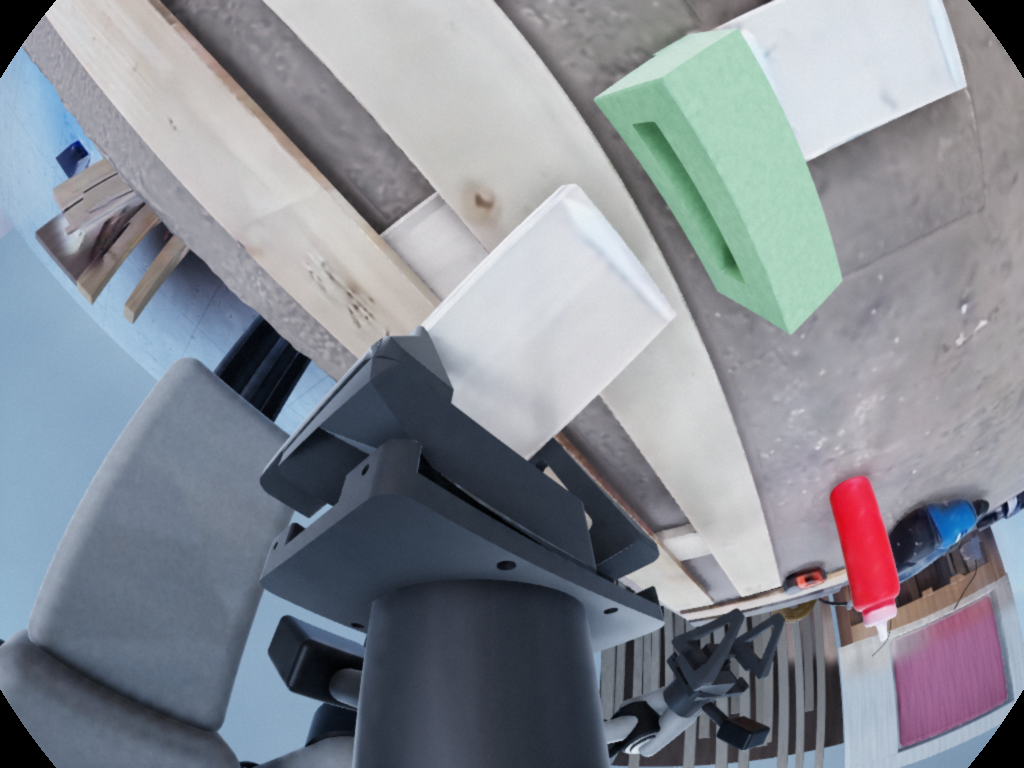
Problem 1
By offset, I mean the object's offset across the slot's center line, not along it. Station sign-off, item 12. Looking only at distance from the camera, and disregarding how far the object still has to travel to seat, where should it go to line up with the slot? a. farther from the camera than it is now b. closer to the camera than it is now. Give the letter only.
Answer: b
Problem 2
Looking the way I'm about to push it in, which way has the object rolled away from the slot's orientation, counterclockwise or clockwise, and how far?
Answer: Counterclockwise, 1.5°.
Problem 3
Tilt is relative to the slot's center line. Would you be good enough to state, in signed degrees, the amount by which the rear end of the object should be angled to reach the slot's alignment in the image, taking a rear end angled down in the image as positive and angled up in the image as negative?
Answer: -4.0°
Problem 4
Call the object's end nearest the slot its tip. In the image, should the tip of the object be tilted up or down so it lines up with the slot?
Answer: down
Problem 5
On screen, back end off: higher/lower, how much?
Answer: Lower, 4.0°
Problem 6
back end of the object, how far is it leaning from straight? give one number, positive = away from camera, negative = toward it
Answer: -6.4°
